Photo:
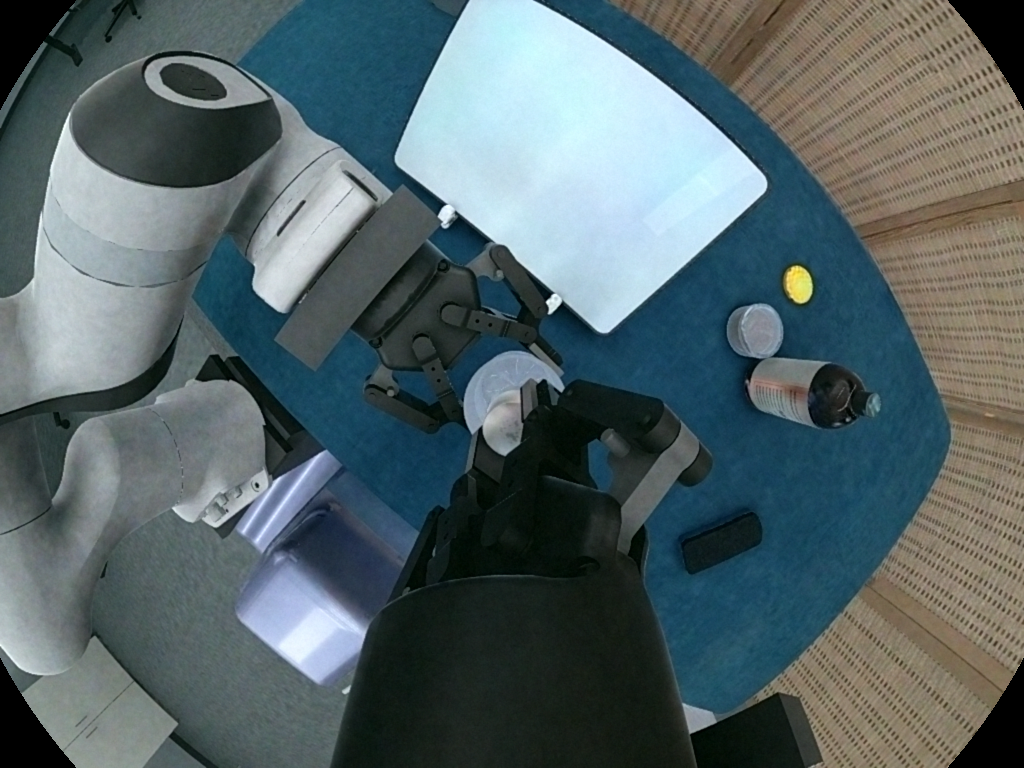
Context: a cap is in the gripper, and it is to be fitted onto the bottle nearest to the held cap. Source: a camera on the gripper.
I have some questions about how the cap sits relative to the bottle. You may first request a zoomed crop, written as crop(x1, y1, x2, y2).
crop(470, 370, 570, 470)
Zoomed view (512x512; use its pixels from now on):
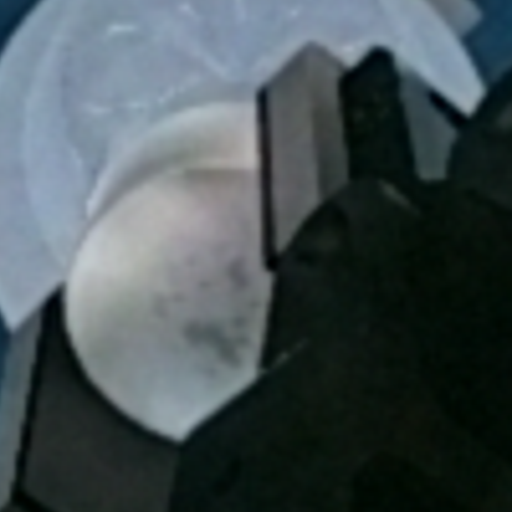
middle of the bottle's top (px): [234, 229]
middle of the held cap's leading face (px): [236, 243]
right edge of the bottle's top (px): [387, 229]
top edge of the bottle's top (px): [234, 77]
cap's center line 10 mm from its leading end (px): [229, 289]
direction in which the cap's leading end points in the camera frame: [0.08, -0.36, 0.93]
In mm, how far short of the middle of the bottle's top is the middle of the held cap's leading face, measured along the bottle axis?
Unclear from nearly end-on: about 0 to 12 mm. A side view would settle it.
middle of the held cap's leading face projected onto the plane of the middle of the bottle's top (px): [236, 229]
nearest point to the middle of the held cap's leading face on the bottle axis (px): [234, 243]
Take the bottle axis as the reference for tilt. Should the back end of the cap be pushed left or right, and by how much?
Right, 4.0°
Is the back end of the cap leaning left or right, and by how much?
Left, 4.0°
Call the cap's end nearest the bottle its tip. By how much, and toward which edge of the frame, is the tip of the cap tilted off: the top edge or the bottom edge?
15.3° toward the top edge
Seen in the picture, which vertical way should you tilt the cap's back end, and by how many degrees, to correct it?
Up, 15.3°
